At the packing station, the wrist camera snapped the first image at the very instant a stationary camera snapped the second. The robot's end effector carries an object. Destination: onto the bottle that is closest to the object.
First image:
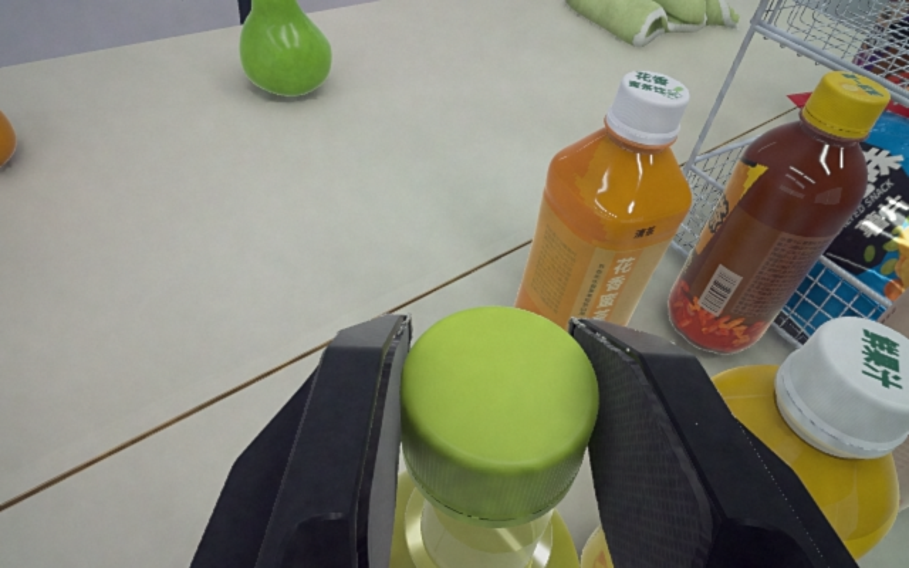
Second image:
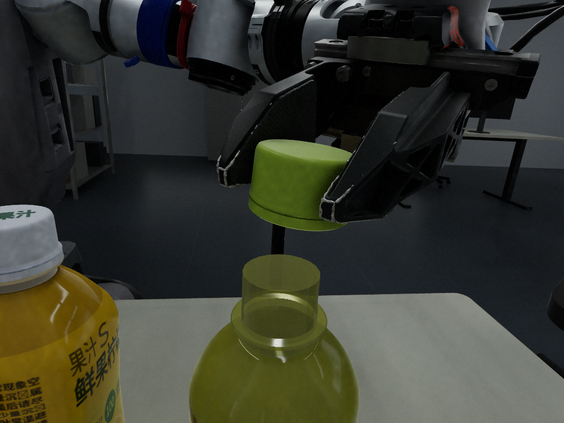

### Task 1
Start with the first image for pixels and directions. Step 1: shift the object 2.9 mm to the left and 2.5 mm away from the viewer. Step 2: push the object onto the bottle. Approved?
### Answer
No. That move goes the wrong way. Tilt the object's tail end 4° to the right and 3° away from the viewer, pivoting on its lower end. Move the object 2.9 mm to the right and 2.5 mm away from the viewer. Then guide it straight on.
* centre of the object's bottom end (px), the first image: (490, 440)
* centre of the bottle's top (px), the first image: (492, 488)
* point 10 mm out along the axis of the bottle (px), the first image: (500, 463)
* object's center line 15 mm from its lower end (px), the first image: (498, 389)
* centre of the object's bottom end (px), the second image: (298, 211)
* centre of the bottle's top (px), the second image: (281, 271)
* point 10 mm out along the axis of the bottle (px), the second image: (283, 241)
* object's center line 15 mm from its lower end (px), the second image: (306, 160)
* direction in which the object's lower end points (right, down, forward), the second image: [-0.14, 0.93, 0.34]
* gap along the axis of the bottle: 20.2 mm
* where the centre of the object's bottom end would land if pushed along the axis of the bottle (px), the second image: (293, 272)
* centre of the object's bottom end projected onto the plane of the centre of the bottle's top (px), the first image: (473, 495)
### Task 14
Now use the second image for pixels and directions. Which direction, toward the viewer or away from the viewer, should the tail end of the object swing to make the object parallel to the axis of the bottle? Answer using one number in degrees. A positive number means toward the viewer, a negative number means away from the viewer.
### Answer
-1
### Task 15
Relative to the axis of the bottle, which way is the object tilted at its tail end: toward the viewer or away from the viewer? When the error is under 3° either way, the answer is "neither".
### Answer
neither
